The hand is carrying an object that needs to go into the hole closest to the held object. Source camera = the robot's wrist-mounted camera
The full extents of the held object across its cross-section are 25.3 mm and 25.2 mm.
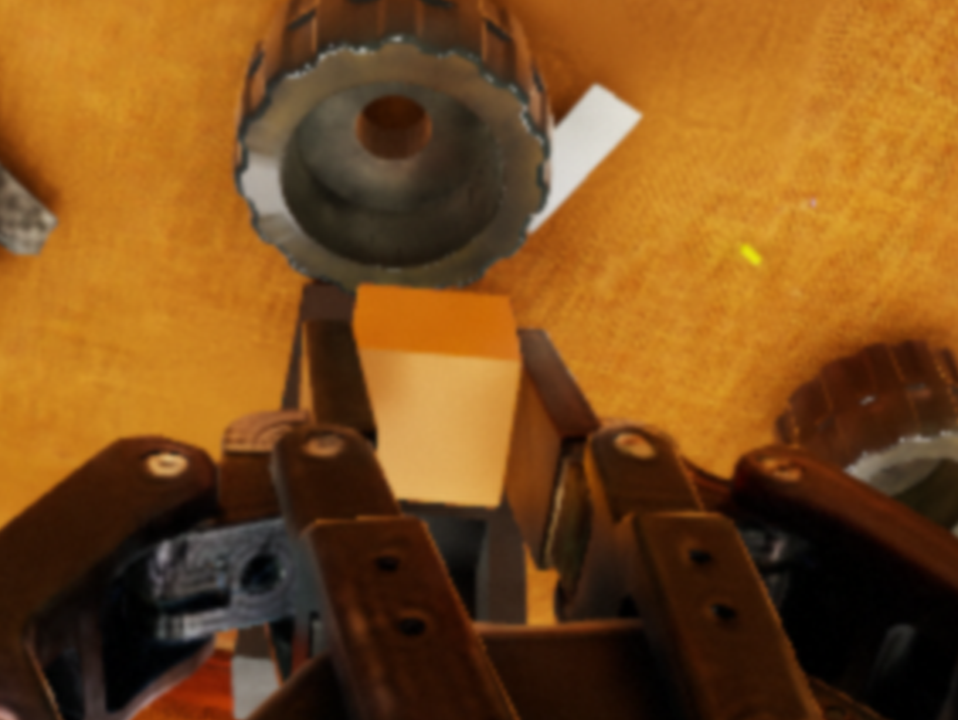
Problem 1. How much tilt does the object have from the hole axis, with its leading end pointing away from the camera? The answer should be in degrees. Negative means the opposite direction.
-15

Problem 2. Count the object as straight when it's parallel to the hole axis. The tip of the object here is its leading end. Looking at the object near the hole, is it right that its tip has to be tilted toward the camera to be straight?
No

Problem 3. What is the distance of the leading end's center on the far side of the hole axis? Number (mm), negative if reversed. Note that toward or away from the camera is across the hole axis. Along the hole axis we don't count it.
5.9

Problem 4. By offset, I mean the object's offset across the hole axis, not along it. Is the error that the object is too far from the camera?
Yes

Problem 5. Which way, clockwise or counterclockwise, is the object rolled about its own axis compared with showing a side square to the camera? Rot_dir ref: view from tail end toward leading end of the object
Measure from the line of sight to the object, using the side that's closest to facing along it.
counterclockwise
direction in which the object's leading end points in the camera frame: [-0.03, 0.92, 0.39]
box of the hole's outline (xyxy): [315, 506, 488, 649]
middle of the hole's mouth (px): [406, 575]

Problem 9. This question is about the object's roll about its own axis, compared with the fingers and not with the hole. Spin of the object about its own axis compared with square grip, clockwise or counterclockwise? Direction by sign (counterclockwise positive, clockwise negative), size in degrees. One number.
-9
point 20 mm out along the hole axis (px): [418, 500]
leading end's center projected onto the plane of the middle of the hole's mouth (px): [406, 549]
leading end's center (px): [419, 460]
